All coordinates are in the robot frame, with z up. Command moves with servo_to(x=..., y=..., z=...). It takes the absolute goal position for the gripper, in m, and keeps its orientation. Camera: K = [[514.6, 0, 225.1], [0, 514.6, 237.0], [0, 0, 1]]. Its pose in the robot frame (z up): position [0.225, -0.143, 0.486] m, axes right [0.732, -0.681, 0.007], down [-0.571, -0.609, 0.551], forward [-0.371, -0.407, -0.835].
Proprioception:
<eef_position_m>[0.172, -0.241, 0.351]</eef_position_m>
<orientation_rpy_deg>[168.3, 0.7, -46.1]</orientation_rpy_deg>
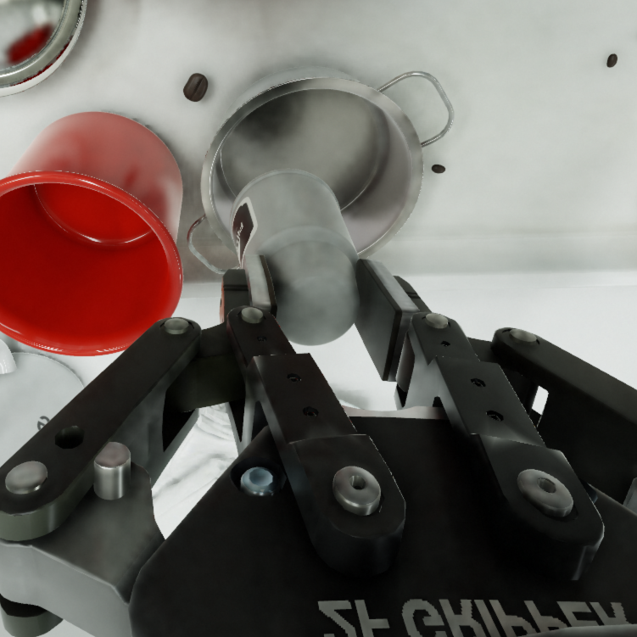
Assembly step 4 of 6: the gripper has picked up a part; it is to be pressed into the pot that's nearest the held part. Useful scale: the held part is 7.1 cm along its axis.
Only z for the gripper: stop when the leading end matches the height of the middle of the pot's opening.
servo_to(x=0.172, y=-0.241, z=0.334)

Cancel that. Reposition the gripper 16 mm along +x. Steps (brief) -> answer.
Now at [0.172, -0.241, 0.351]
Move by [0.016, 0.000, 0.000]
x: 0.172 + 0.016 = 0.188
y: -0.241 + 0.000 = -0.241
z: 0.351 + 0.000 = 0.351
Answer: servo_to(x=0.188, y=-0.241, z=0.351)
